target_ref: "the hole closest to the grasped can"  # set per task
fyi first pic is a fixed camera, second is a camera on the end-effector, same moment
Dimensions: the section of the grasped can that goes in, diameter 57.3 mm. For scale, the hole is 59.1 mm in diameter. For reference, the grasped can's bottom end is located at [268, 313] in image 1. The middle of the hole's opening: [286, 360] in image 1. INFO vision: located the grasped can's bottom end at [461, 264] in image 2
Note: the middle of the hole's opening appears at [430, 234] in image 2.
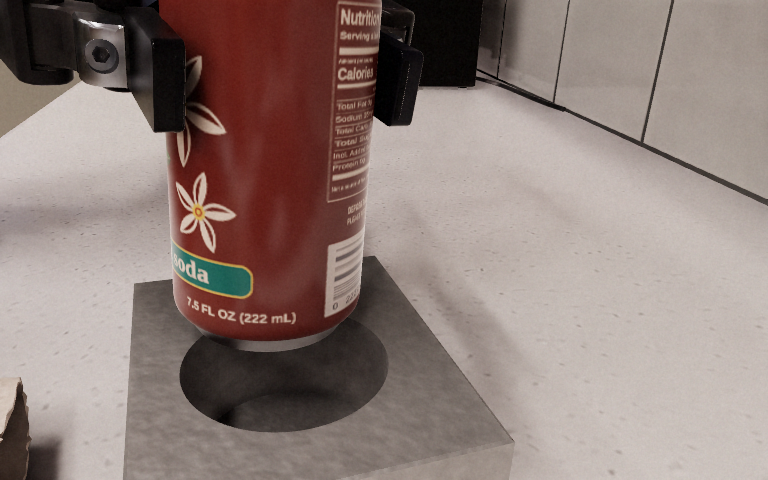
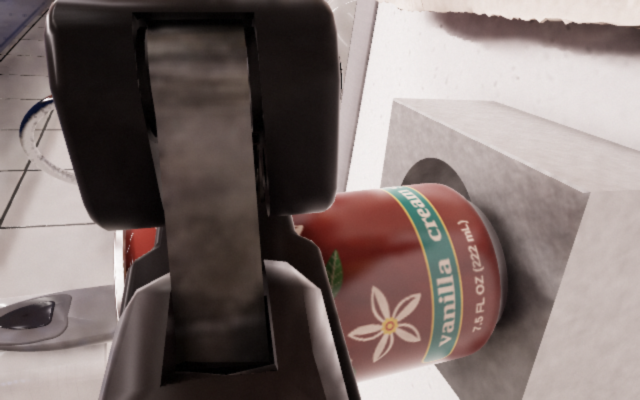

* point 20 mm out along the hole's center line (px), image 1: [284, 300]
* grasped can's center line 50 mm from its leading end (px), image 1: [271, 162]
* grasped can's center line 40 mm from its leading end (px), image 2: [353, 283]
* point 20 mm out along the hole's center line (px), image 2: [382, 238]
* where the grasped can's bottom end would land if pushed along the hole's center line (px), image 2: [466, 263]
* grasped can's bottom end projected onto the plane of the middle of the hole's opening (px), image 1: [269, 318]

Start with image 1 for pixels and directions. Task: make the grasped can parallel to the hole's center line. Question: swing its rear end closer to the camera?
yes

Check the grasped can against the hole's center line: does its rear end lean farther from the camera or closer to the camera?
farther

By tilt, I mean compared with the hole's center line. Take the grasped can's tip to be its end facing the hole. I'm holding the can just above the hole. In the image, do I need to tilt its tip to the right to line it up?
Yes

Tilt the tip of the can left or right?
Right

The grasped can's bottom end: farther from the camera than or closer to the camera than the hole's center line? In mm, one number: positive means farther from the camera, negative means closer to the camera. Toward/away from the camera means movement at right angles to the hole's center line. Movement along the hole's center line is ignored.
+23.5

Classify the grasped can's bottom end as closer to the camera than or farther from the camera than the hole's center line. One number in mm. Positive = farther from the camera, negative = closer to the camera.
+23.5

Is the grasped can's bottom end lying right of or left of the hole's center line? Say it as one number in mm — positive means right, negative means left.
-4.8

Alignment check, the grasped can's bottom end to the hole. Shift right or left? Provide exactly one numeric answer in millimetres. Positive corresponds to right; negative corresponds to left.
+4.8
